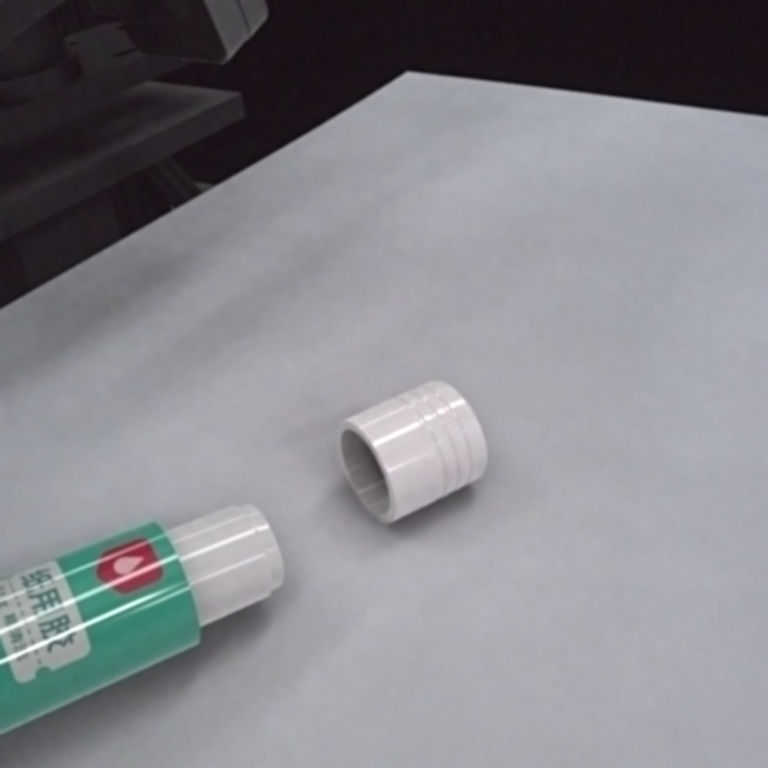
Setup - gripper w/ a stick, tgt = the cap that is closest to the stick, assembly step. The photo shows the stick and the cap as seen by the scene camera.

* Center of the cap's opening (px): (364, 472)
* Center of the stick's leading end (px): (263, 545)
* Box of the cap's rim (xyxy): [340, 429, 389, 514]
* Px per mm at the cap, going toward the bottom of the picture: 4.5
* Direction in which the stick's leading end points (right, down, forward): [0.83, -0.28, 0.47]
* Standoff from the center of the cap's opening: 29.1 mm
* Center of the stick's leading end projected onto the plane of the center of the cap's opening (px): (384, 486)

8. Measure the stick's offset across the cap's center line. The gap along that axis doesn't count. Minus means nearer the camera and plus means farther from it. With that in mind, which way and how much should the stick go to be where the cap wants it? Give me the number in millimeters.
+7.5 mm

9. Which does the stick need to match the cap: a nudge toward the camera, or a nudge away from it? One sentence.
It needs a nudge away from the camera.

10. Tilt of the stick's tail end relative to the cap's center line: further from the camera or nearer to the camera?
Nearer

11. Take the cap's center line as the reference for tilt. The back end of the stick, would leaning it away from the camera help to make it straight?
Yes

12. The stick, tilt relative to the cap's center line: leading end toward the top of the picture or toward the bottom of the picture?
Down

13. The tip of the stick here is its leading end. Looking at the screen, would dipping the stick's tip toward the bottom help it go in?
No
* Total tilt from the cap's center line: 6°
